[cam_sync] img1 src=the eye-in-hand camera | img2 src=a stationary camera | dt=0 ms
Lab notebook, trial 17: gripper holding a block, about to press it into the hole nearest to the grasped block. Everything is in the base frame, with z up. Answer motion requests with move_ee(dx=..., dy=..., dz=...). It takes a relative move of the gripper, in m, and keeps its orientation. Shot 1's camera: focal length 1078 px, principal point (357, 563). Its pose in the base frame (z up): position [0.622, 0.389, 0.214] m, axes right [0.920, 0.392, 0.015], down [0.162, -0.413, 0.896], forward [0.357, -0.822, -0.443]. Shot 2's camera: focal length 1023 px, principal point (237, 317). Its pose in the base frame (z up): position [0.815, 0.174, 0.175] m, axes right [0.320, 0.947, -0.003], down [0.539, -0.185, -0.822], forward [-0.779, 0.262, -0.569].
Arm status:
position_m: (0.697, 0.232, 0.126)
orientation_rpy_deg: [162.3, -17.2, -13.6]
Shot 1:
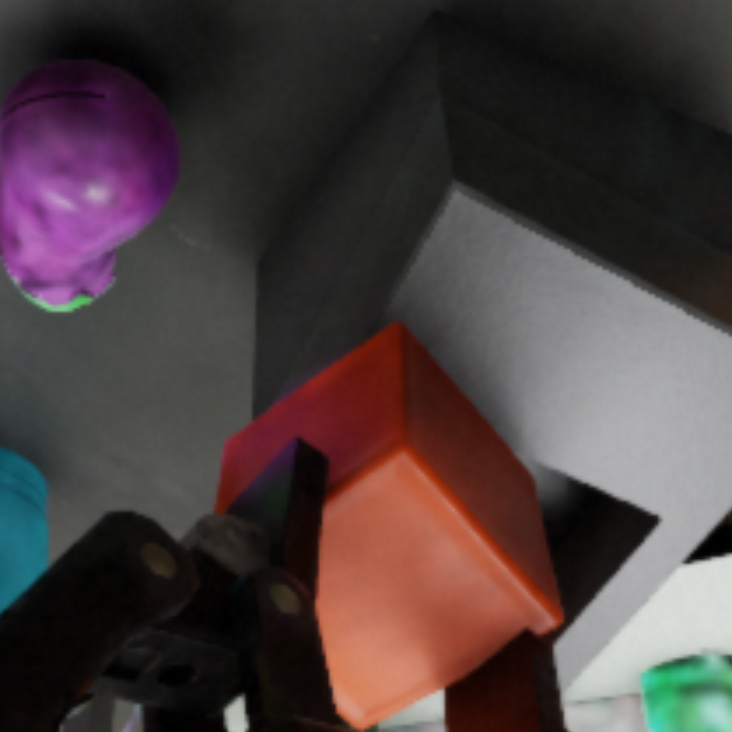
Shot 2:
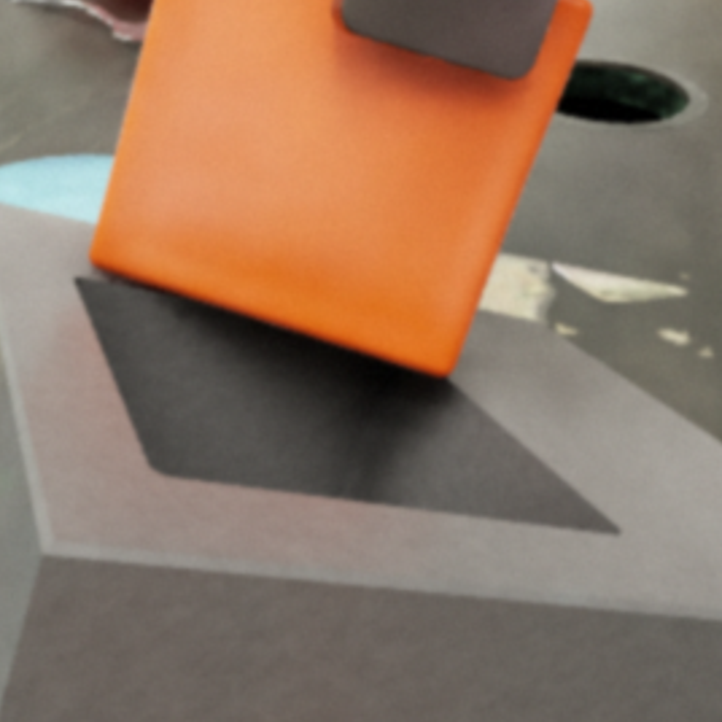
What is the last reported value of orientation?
[162.3, -17.2, -13.6]
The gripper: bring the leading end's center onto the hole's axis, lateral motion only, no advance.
move_ee(dx=0.035, dy=-0.009, dz=0.011)
